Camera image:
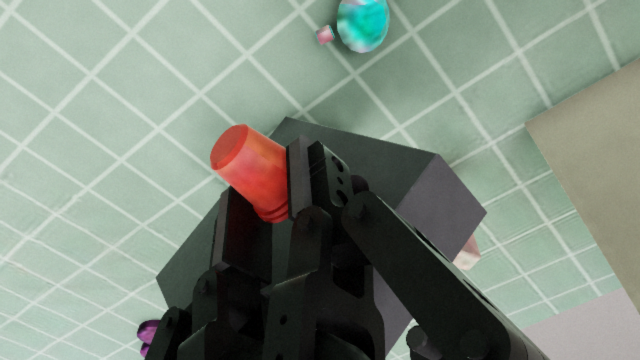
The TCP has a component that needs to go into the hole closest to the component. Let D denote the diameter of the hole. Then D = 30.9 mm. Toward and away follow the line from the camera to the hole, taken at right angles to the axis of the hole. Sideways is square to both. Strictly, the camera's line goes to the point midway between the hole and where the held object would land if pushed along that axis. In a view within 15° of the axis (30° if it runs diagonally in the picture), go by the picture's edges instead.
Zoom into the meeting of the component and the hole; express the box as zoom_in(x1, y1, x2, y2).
zoom_in(200, 100, 400, 300)
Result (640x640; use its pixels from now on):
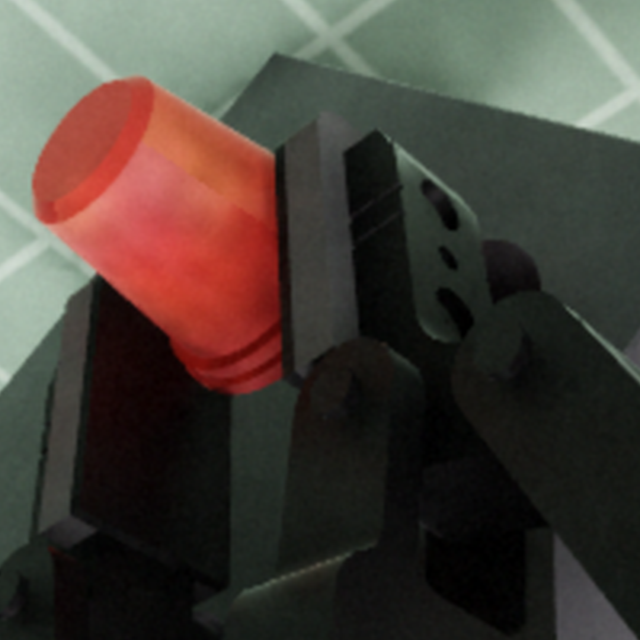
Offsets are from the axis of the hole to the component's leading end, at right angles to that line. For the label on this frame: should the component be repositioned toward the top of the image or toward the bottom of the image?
Top
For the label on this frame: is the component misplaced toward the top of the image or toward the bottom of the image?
Bottom
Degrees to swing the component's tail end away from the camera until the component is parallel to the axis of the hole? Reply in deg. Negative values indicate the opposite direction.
4
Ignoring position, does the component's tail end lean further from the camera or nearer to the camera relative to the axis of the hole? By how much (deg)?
4 deg nearer
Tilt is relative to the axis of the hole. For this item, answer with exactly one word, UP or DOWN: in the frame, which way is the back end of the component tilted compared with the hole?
DOWN
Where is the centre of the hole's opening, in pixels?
(441, 337)
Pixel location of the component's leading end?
(278, 284)
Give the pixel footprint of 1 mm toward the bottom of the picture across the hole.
7.8
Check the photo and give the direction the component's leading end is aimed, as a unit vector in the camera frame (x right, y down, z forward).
[0.64, 0.51, 0.57]
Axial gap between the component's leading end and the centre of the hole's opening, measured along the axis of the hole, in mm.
21.8 mm
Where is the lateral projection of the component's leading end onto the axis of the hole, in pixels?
(330, 237)
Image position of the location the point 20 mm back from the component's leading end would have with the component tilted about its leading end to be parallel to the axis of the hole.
(161, 184)
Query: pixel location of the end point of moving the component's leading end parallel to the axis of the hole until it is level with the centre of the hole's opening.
(391, 381)
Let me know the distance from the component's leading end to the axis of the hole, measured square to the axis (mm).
8.7
